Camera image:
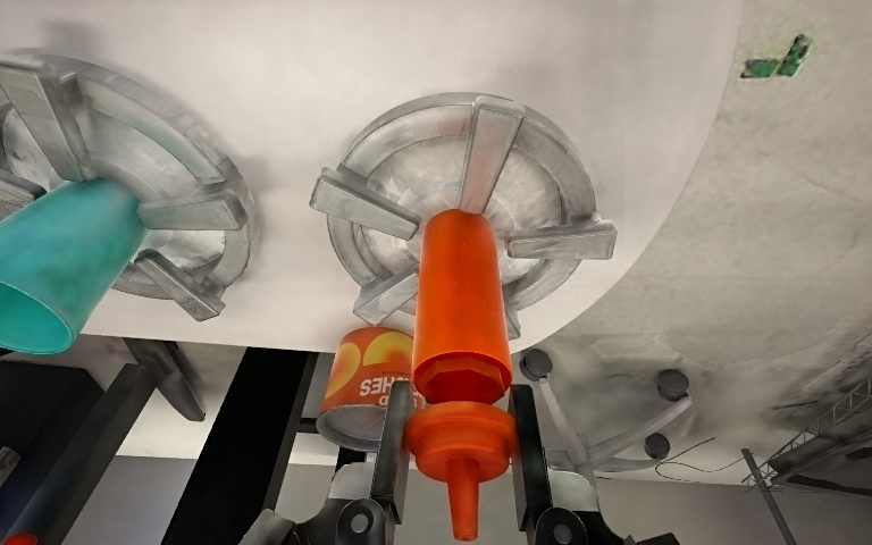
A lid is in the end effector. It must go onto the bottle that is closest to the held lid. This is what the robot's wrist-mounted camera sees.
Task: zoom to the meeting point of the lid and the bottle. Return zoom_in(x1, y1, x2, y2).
zoom_in(270, 235, 580, 545)
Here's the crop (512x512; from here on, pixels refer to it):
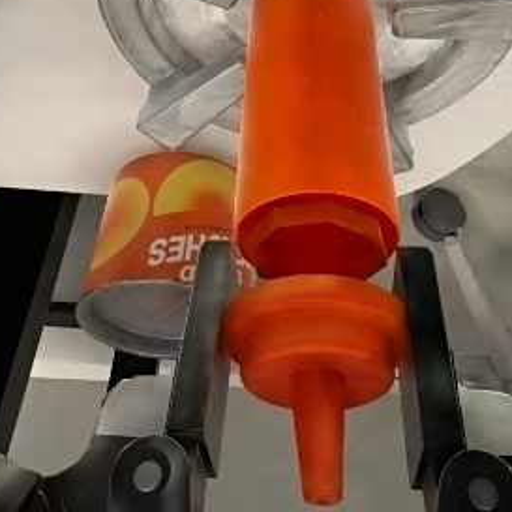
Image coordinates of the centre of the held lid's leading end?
(316, 318)
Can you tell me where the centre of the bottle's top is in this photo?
(316, 257)
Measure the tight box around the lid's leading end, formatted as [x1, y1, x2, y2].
[224, 273, 408, 356]
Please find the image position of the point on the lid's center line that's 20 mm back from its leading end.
(316, 431)
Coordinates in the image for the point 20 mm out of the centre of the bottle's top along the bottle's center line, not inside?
(316, 354)
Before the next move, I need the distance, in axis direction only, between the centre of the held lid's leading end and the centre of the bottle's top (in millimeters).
12.9
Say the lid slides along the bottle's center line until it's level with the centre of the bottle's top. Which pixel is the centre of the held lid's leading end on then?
(315, 258)
